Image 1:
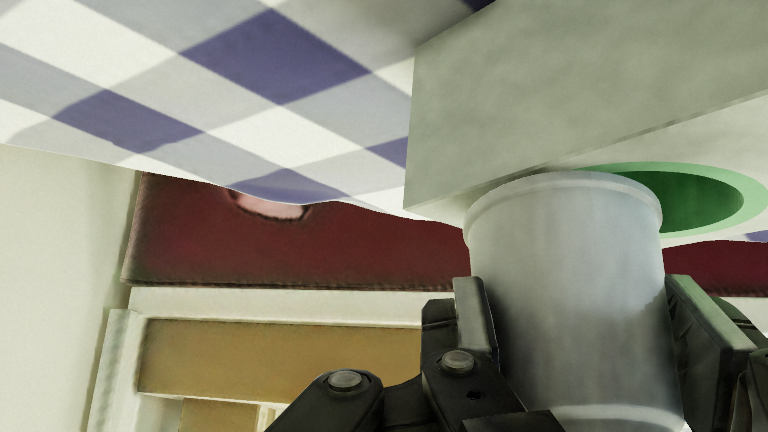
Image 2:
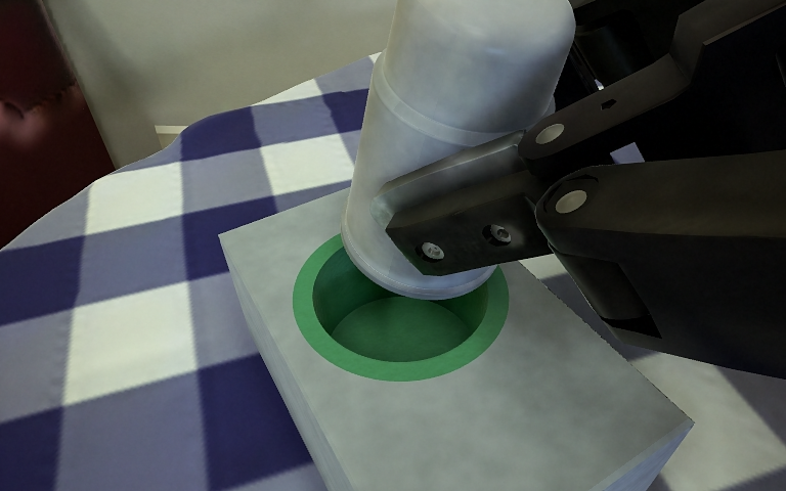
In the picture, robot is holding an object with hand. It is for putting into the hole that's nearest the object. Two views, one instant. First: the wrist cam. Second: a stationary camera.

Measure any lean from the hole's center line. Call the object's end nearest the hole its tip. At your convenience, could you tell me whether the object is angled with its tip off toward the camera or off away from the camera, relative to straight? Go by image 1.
Away
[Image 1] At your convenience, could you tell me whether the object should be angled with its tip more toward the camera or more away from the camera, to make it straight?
Toward
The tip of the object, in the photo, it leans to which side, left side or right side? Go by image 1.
left
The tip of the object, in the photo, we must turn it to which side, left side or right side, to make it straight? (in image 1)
right
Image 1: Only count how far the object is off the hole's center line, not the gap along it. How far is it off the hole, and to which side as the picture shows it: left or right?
17.2 mm to the left
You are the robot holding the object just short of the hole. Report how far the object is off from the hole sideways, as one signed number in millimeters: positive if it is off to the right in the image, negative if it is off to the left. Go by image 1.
-17.2 mm
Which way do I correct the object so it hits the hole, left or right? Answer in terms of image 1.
right
